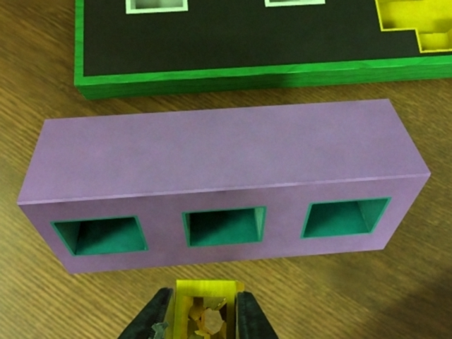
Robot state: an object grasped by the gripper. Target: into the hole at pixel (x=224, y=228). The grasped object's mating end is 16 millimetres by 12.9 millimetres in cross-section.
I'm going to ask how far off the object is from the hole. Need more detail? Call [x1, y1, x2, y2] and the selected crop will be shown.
[130, 139, 330, 339]
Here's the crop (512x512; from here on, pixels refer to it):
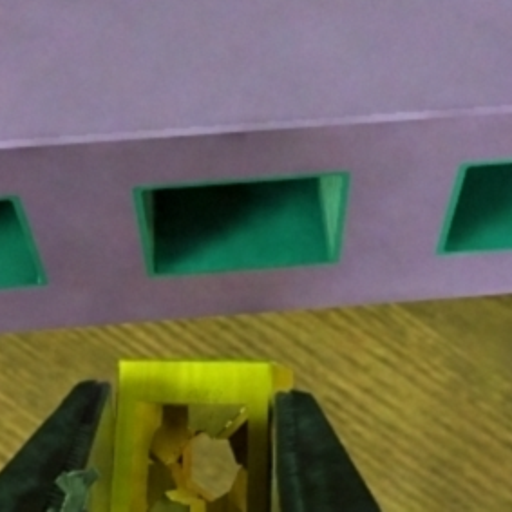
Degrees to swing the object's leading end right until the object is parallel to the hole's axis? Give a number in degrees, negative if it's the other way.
-6
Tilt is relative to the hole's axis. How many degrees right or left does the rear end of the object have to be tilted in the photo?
6° right.
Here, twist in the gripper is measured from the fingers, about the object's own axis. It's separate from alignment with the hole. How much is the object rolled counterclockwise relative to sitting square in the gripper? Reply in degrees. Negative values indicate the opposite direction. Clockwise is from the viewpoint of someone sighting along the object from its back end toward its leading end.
12
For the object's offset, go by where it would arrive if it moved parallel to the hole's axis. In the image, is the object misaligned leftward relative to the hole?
Yes
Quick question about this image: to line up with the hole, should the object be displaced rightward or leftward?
It should be displaced rightward.
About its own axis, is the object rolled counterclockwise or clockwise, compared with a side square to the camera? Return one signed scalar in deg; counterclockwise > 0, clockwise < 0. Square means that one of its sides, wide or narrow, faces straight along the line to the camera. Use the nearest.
14
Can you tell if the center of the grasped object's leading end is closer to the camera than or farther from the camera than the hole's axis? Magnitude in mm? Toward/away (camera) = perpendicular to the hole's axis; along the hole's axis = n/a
13.1 mm farther
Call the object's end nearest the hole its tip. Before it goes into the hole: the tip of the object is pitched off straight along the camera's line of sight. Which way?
Toward the lens
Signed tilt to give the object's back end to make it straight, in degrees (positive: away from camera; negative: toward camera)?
-20°
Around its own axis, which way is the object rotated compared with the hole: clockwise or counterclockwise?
Counterclockwise
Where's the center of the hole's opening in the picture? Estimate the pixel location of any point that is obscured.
(242, 227)
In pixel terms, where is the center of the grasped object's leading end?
(209, 363)
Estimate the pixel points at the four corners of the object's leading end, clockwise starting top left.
(118, 358), (271, 359), (293, 368), (155, 366)
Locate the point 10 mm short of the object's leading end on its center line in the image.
(205, 464)
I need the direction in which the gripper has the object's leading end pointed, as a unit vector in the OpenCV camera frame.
[0.03, -0.94, 0.34]
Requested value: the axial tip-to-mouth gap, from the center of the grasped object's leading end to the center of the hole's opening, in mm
8.3
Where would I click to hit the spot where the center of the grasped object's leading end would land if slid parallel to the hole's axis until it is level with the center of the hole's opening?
(205, 292)
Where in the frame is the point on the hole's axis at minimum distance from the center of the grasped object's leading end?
(249, 301)
